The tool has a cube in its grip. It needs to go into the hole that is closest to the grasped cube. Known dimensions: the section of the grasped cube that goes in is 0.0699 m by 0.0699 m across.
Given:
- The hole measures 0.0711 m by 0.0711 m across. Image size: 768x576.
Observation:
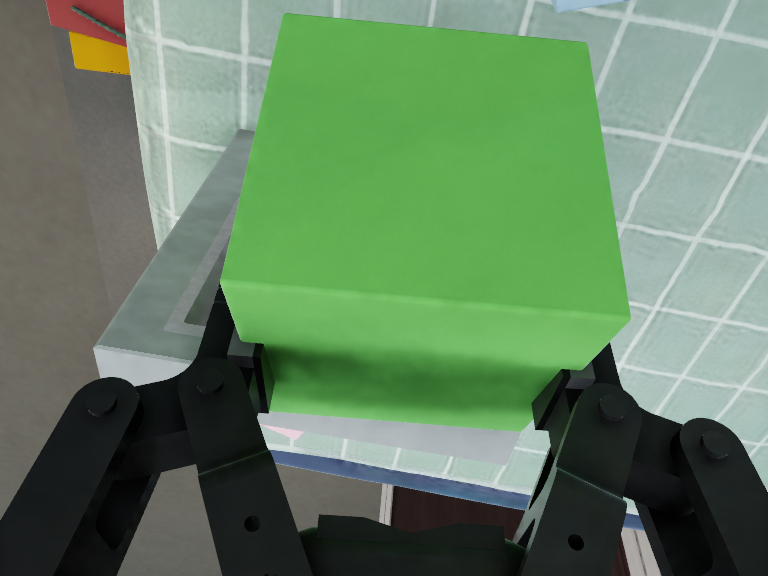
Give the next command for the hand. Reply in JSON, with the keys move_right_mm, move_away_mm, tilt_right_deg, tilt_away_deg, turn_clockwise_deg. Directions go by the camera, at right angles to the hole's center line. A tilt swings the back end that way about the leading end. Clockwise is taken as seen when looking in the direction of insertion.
{"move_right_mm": -28.5, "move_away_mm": 32.7, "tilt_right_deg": 2, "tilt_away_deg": 22, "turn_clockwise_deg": 4}

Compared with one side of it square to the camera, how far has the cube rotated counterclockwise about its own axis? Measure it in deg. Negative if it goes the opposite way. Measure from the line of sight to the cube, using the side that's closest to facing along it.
+7

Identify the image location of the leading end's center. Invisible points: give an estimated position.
[401, 308]

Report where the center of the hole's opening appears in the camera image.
[317, 272]

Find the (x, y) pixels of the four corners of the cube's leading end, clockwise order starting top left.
[300, 201], [514, 222], [522, 434], [265, 412]

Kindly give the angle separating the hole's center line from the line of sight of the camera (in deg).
51

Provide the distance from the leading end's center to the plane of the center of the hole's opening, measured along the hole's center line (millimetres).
17

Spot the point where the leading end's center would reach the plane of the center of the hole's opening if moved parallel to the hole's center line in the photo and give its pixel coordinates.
[393, 348]
